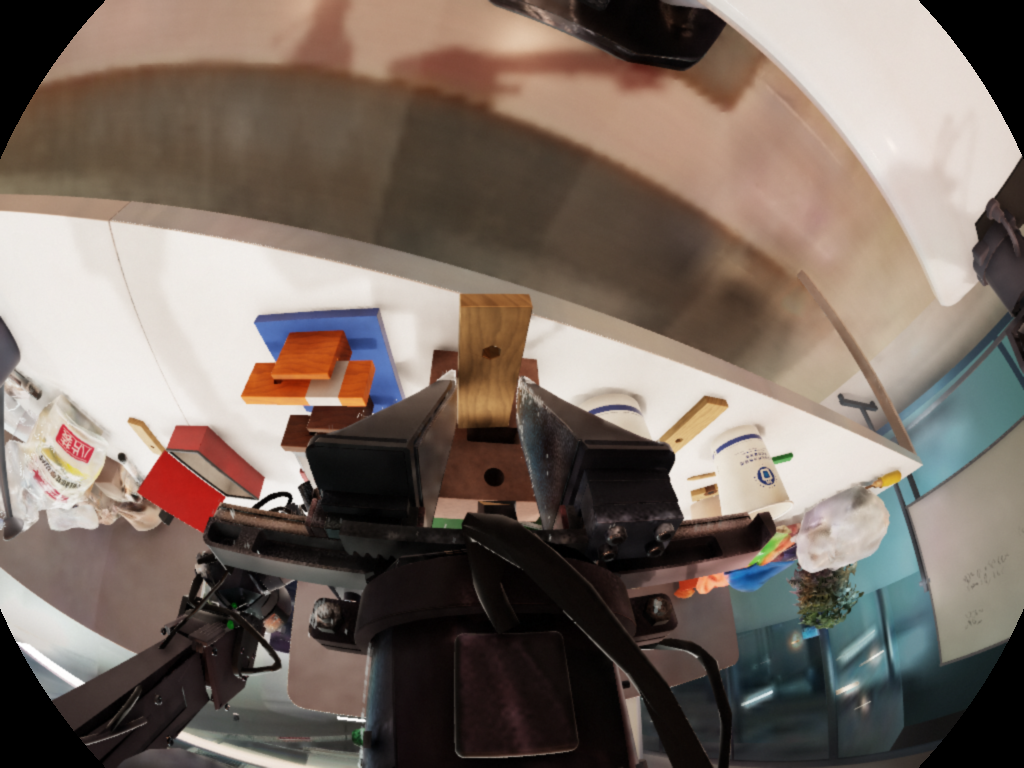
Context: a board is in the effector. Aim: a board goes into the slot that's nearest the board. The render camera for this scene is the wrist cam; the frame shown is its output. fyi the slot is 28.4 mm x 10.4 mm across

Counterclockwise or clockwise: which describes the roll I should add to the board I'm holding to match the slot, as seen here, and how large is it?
Clockwise, 5.2°.
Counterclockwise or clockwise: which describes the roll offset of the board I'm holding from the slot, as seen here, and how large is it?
Counterclockwise, 5.2°.
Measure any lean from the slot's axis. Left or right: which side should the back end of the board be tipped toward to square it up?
Right
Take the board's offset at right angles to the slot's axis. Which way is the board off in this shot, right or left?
It's off to the left.
